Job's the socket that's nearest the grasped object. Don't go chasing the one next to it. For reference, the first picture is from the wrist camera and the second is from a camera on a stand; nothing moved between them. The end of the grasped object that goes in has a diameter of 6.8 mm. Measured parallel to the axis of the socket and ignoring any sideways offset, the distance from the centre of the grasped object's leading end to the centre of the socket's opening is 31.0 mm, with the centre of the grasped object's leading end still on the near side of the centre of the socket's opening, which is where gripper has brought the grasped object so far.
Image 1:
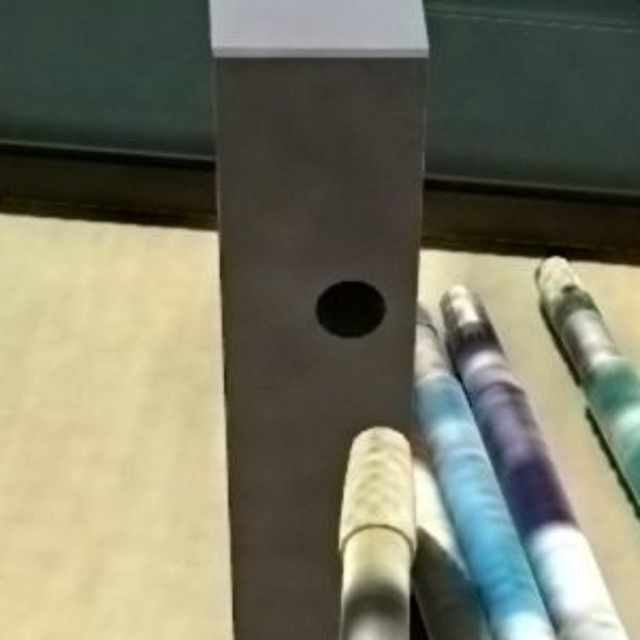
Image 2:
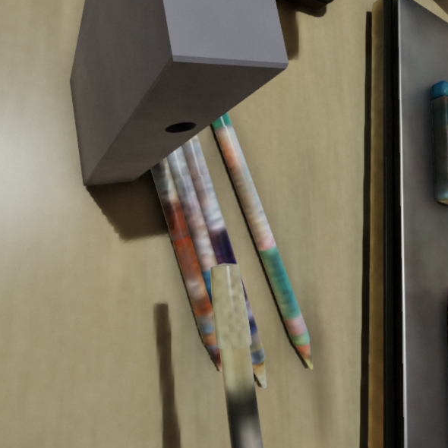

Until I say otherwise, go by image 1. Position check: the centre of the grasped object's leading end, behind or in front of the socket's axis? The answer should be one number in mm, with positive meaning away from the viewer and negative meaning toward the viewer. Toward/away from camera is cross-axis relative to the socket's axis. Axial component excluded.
-7.4
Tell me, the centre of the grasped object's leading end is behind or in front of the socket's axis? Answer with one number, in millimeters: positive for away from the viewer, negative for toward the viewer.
-7.4
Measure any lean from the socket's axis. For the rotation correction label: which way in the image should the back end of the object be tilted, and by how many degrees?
Right, 5°
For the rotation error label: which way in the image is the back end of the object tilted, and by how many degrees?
Left, 5°
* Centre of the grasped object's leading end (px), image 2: [223, 263]
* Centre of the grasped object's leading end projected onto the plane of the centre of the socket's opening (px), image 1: [360, 249]
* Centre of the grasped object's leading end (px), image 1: [381, 448]
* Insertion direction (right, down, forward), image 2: [-0.17, -0.98, 0.12]
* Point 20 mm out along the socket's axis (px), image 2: [195, 213]
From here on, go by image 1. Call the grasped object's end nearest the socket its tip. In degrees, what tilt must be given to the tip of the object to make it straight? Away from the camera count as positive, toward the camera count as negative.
-4°
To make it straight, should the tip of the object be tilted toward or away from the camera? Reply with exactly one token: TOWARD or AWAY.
TOWARD
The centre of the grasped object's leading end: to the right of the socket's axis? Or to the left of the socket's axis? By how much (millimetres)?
1.7 mm right
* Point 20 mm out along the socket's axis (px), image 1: [362, 434]
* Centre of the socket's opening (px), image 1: [350, 309]
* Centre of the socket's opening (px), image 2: [180, 127]
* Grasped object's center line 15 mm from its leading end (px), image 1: [377, 551]
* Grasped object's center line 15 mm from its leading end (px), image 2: [233, 342]
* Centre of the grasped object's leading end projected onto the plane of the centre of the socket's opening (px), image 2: [198, 116]
